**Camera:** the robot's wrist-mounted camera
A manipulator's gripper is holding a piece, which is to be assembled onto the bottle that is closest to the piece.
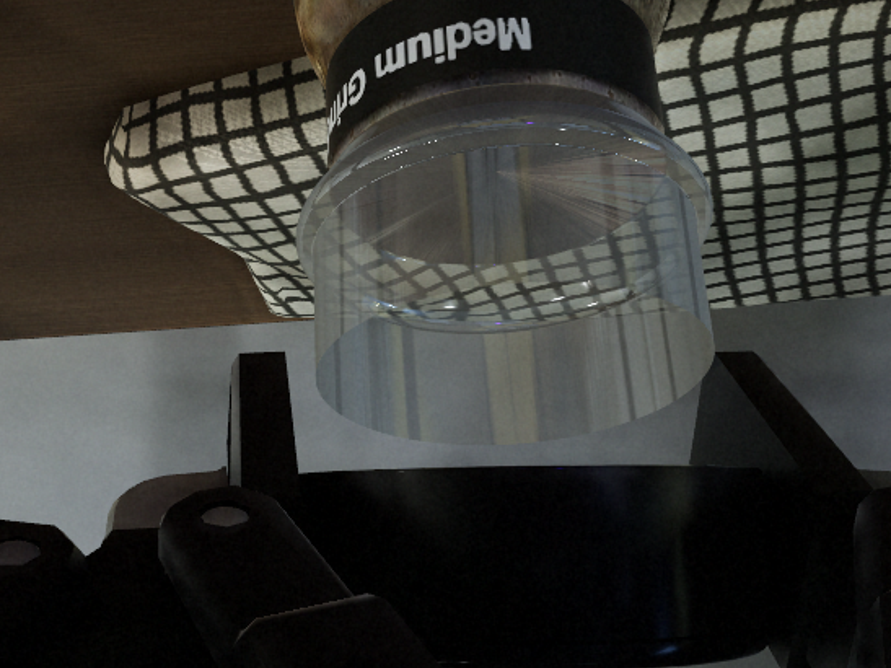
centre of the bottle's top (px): [501, 249]
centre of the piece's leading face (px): [518, 472]
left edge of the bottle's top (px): [297, 269]
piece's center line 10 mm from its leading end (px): [520, 562]
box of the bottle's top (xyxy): [294, 132, 713, 339]
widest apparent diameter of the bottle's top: 420 px
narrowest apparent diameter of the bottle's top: 201 px
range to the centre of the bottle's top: 17.4 cm
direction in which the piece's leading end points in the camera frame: [-0.01, -1.00, 0.09]
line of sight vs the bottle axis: 61°
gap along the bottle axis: 32 mm
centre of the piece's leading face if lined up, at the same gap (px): [520, 492]
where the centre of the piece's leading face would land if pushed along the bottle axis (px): [498, 223]
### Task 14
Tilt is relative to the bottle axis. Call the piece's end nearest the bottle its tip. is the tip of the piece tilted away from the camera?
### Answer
no
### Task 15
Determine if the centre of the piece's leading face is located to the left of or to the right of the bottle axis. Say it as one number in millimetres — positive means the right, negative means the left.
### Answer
0
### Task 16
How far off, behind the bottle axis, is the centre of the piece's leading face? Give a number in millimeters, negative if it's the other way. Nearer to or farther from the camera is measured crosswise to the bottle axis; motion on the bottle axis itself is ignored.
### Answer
-7
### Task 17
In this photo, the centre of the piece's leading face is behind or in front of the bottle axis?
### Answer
in front
